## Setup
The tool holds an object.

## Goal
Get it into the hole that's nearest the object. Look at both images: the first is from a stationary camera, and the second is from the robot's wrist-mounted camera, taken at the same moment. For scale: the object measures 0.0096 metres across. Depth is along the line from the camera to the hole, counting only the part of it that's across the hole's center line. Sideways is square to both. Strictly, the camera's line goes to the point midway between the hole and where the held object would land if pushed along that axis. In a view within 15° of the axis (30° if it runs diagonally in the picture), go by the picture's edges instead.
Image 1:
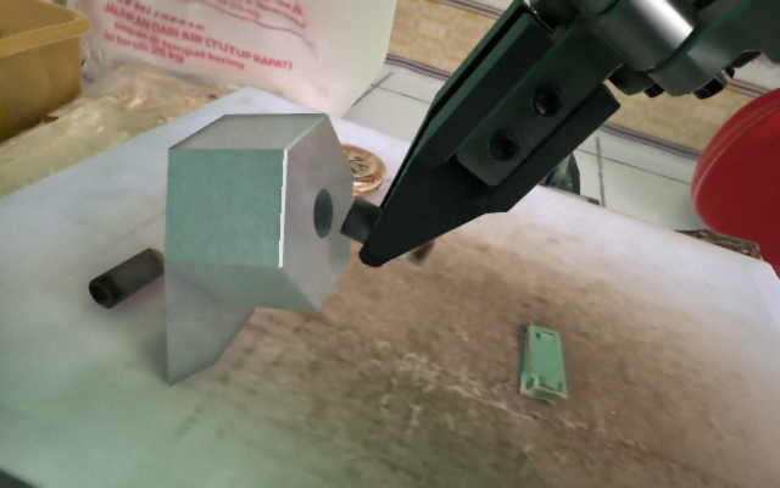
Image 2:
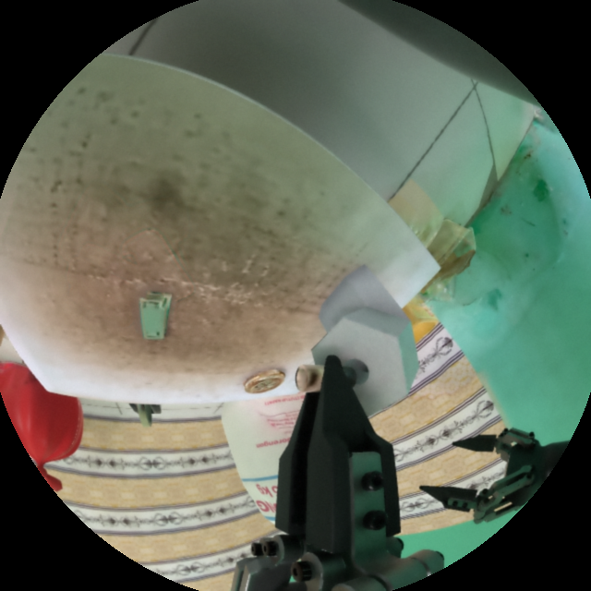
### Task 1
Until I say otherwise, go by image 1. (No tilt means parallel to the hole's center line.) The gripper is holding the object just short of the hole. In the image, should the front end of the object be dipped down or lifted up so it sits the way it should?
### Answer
down
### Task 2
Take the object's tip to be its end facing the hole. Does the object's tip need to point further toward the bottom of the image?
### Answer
Yes
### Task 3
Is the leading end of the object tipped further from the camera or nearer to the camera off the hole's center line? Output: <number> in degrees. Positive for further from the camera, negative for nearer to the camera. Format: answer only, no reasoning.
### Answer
-21
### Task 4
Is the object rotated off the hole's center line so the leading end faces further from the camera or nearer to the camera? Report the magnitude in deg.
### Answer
21 degrees nearer
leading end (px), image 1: (347, 214)
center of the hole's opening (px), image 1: (323, 213)
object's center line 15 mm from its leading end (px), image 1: (405, 242)
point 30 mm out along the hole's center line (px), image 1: (452, 219)
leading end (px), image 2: (348, 378)
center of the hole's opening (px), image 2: (355, 371)
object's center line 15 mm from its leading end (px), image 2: (315, 378)
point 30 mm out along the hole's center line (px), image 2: (312, 409)
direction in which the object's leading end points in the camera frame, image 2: [0.90, 0.20, 0.40]
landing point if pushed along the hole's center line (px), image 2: (355, 372)
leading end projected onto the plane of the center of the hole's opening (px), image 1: (323, 213)
